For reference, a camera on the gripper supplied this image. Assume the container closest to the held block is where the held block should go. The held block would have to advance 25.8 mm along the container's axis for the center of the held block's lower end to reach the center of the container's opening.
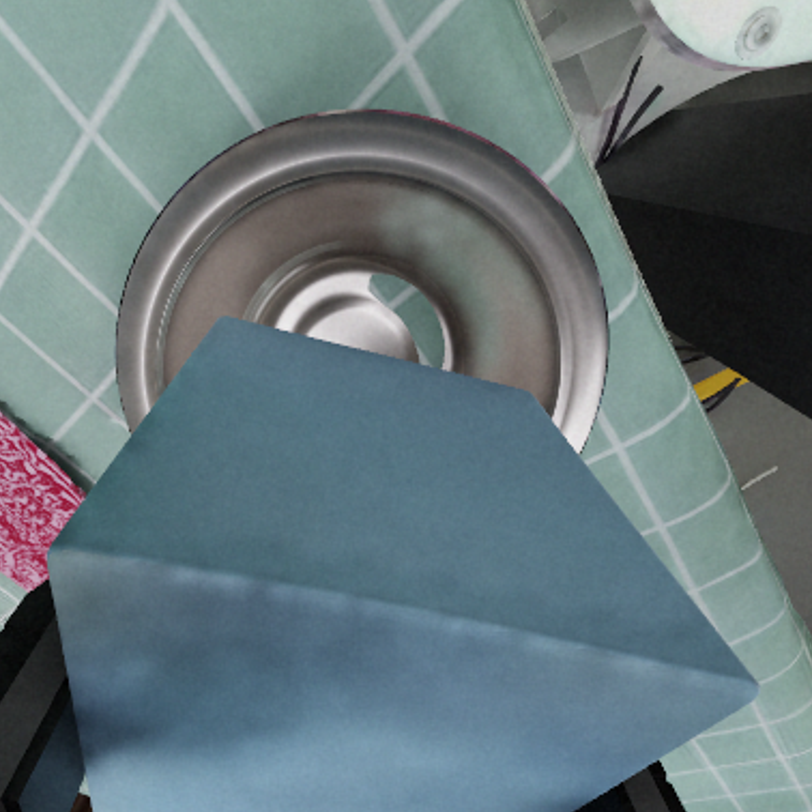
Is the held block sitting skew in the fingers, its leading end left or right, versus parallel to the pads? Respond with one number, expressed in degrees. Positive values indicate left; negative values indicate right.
0
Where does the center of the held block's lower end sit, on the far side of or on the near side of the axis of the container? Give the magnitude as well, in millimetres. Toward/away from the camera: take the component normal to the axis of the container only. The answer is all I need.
5.6 mm to the far side
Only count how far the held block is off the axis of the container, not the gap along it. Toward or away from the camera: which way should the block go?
Toward the camera
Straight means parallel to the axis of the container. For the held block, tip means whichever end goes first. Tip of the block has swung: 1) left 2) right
1
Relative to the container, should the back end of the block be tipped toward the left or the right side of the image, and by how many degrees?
Toward the left side, 3 degrees
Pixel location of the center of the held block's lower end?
(337, 489)
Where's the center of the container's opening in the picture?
(346, 421)
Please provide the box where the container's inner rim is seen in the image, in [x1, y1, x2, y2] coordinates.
[123, 123, 599, 580]
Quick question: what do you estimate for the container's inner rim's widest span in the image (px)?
478
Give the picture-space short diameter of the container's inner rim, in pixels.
455
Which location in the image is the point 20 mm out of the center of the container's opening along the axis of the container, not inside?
(342, 458)
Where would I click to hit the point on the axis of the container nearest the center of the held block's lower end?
(341, 470)
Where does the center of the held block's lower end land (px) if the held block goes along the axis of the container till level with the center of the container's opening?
(342, 438)
